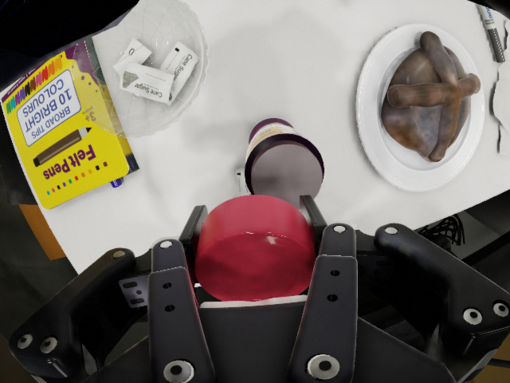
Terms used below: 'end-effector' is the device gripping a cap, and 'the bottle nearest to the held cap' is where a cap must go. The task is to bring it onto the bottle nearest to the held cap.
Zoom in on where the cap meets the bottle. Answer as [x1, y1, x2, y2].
[150, 100, 350, 300]
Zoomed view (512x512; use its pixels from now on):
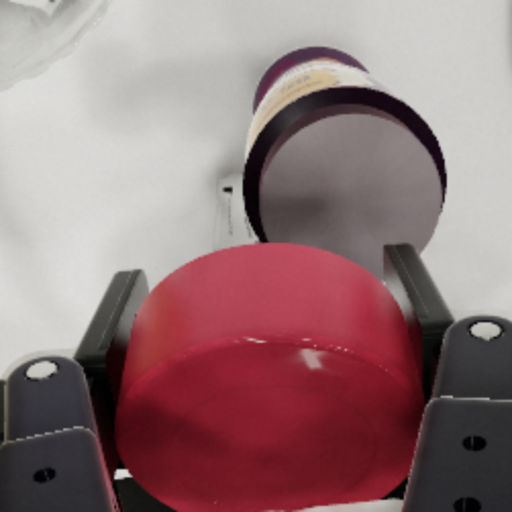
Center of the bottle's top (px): (352, 204)
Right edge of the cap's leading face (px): (407, 335)
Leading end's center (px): (269, 356)

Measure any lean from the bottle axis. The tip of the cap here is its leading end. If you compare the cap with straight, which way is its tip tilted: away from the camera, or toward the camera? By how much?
Toward the camera, 11.1 degrees

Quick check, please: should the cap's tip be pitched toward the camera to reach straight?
No

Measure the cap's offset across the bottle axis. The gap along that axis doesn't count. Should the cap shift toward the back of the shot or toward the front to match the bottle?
Toward the front

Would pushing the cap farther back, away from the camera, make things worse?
Yes
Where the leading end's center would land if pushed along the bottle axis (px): (268, 259)
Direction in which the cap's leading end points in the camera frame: [-0.02, -0.55, 0.83]

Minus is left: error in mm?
-21 mm
